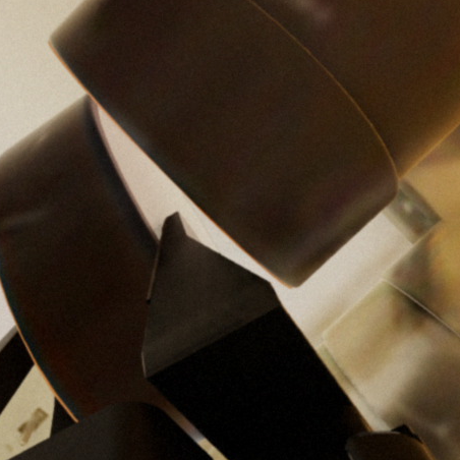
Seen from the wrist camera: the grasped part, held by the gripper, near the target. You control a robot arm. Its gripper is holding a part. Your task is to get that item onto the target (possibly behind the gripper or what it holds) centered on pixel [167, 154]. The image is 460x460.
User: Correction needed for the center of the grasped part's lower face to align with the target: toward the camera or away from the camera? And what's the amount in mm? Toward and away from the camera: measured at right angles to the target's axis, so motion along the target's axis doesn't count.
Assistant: Can't tell exactly from this view: somewhere between 13.0 mm toward and 5.0 mm away. A closer look or another angle would help.
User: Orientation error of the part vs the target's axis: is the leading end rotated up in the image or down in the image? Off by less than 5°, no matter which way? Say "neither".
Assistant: Down
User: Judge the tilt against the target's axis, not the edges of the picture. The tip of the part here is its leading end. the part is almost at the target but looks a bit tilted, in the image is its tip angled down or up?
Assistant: its tip is angled down.
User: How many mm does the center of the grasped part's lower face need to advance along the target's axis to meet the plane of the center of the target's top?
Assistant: 14.9 mm
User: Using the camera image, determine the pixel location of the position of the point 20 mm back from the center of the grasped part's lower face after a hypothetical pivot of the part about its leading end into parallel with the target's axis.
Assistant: (148, 251)
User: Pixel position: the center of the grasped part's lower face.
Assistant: (182, 218)
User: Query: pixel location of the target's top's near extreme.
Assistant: (140, 152)
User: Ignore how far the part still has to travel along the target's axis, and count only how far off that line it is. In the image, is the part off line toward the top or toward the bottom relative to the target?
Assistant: Toward the bottom
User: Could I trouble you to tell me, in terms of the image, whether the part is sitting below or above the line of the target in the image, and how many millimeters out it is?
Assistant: Below, 23.3 mm
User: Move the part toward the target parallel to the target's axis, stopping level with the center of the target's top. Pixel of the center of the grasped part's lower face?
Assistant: (207, 194)
